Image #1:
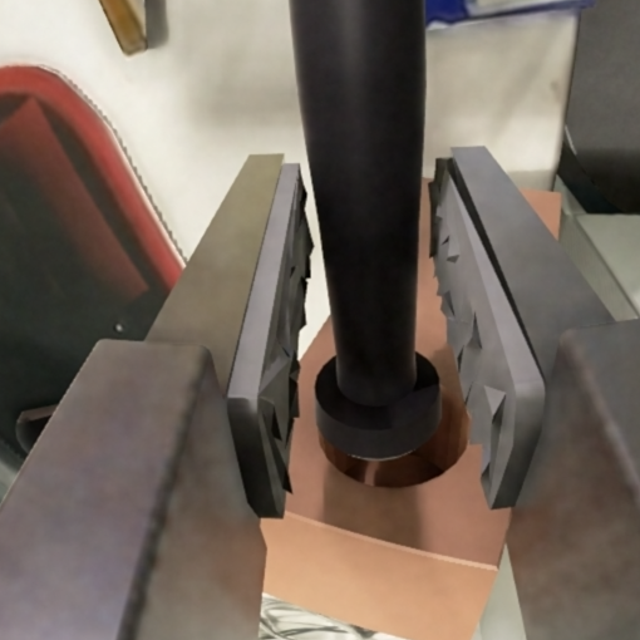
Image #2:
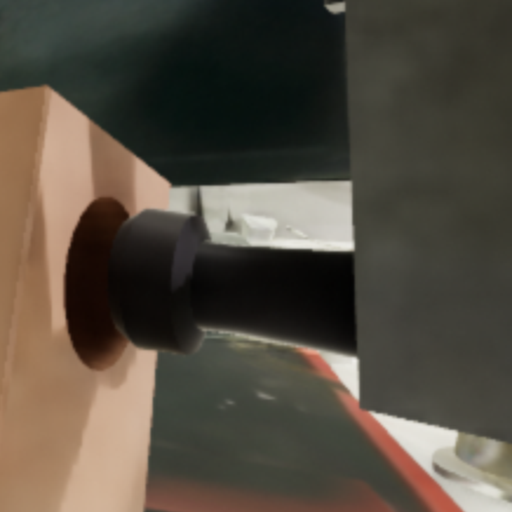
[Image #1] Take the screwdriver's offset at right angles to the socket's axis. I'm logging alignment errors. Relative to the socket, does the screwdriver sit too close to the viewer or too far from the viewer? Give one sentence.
It sits too close to the viewer.
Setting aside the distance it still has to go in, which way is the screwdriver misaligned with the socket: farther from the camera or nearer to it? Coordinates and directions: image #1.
Nearer
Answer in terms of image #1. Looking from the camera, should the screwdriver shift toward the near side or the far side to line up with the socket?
Far side
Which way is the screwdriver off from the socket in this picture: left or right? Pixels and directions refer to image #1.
left
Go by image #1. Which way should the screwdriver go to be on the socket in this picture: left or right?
right
